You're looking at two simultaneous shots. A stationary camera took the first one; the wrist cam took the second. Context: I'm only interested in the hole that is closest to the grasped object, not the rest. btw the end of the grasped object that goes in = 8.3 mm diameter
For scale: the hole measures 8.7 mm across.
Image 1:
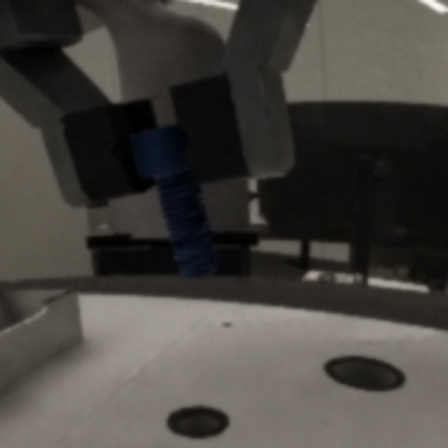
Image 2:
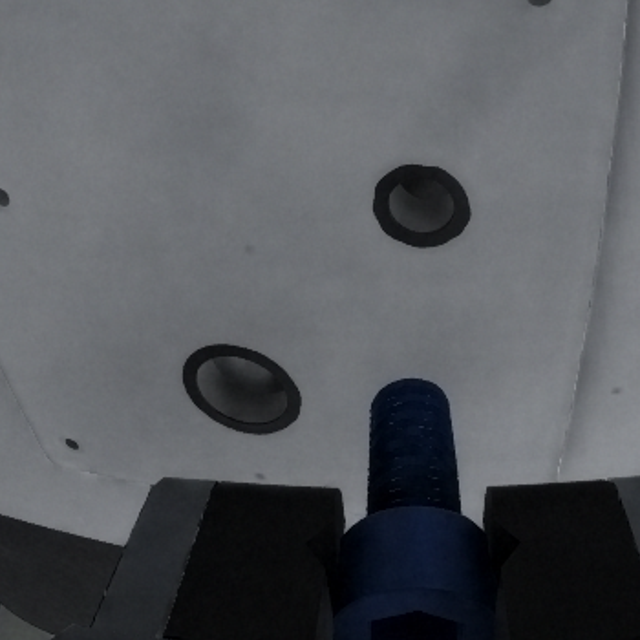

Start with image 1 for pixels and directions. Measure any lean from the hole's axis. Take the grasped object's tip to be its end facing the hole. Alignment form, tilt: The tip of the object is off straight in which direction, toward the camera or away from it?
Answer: The tip is off straight by 6° away from the camera.
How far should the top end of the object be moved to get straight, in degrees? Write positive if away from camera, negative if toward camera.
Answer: +6°
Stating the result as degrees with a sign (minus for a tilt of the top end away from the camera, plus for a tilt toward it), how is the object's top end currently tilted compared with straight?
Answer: +6°
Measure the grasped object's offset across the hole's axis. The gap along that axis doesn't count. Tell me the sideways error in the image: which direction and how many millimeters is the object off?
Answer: Right, 1.2 mm
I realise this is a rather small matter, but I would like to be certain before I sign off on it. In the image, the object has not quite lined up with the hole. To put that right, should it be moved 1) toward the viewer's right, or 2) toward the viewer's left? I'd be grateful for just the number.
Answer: 2
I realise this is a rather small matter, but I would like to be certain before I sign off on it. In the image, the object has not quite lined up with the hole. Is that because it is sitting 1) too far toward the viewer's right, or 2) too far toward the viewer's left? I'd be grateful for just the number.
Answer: 1
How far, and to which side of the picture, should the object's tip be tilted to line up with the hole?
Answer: 10° to the left
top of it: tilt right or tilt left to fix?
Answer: right
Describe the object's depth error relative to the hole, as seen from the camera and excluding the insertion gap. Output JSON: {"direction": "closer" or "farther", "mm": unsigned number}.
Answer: {"direction": "farther", "mm": 7.4}
